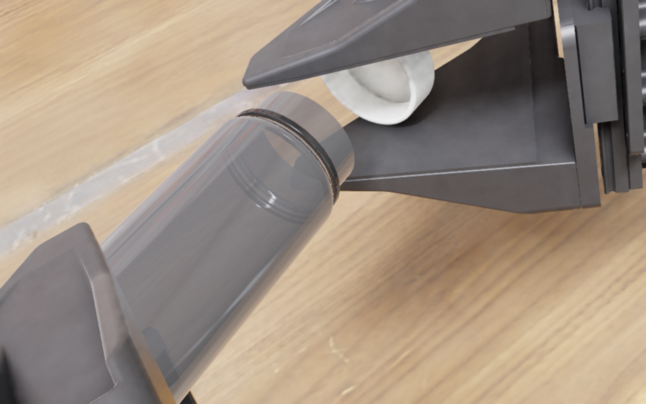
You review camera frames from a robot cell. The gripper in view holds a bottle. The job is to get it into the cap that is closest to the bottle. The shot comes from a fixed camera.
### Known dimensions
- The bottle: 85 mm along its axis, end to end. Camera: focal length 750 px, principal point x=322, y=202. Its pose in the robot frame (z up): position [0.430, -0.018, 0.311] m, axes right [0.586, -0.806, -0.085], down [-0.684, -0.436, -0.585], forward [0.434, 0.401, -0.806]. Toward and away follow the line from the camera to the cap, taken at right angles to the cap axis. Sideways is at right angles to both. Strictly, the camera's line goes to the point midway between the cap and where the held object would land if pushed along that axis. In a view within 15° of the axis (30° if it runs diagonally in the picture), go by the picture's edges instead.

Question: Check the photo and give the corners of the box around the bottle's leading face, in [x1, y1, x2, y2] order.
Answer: [260, 91, 354, 182]
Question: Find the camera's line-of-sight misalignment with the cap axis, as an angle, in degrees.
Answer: 53
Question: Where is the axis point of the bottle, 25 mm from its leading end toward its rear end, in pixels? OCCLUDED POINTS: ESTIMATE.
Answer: x=250, y=199
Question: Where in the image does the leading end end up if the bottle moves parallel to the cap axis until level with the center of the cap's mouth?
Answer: x=366, y=76
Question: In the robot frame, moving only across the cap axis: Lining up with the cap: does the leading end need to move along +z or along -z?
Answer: -z
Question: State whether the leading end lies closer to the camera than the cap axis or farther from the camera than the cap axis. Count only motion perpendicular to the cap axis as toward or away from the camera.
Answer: closer
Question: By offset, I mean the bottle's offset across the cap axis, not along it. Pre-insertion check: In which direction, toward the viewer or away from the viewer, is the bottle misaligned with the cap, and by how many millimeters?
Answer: Toward the viewer, 1.4 mm
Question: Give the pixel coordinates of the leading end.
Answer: x=306, y=138
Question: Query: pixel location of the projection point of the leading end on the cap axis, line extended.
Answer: x=301, y=138
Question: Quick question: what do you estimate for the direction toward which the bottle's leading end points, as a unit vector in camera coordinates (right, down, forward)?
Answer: [0.54, -0.65, 0.54]
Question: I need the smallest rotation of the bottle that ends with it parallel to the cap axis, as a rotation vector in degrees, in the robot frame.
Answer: [0, -3, -4]
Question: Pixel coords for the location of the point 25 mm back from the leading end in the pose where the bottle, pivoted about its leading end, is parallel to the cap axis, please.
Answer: x=246, y=200
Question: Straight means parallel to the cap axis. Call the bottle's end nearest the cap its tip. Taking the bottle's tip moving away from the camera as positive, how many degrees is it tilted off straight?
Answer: 5°
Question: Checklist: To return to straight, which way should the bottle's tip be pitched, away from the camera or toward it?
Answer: The tip should be pitched 5° toward the camera.
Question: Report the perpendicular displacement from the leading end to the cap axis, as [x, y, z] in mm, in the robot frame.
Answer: [0.0, 1.5, -0.8]
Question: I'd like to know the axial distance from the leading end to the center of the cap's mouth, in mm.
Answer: 28.5
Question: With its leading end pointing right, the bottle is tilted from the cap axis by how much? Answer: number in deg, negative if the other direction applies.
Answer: -1
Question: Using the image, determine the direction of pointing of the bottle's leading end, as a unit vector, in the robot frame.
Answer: [0.99, 0.06, -0.10]
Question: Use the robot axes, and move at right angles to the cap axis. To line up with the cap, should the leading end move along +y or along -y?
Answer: +y
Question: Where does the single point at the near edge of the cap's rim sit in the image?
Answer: x=387, y=49
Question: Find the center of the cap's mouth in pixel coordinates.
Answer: x=361, y=76
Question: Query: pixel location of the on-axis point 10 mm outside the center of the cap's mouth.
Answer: x=341, y=97
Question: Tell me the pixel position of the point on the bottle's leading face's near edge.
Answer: x=330, y=113
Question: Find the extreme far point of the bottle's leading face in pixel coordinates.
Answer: x=284, y=160
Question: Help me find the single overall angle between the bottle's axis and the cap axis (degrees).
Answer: 5
